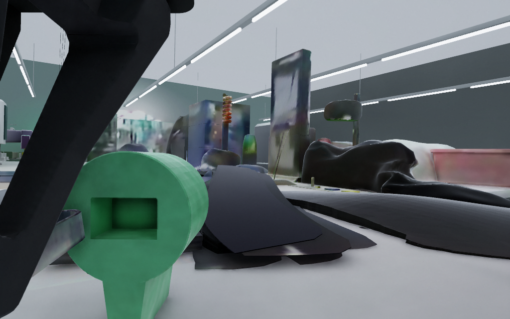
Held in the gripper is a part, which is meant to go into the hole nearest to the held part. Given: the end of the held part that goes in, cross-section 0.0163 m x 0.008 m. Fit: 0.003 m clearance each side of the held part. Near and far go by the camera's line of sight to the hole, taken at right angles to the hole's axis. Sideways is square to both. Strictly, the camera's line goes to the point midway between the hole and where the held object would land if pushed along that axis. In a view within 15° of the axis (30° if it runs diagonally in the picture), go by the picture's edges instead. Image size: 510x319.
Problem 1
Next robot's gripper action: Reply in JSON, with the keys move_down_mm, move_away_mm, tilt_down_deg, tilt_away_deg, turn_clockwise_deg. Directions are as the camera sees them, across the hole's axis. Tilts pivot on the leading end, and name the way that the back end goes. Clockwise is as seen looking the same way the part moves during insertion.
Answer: {"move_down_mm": 5.3, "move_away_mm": -12.6, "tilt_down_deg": -4, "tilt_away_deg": -1, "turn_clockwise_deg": 6}
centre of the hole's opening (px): (123, 218)
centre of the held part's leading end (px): (69, 222)
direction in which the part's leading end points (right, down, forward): [-0.01, -0.08, 1.00]
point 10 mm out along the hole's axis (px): (109, 225)
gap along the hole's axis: 7.6 mm
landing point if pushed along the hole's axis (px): (82, 217)
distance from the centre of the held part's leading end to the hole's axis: 13.7 mm
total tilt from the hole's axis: 4°
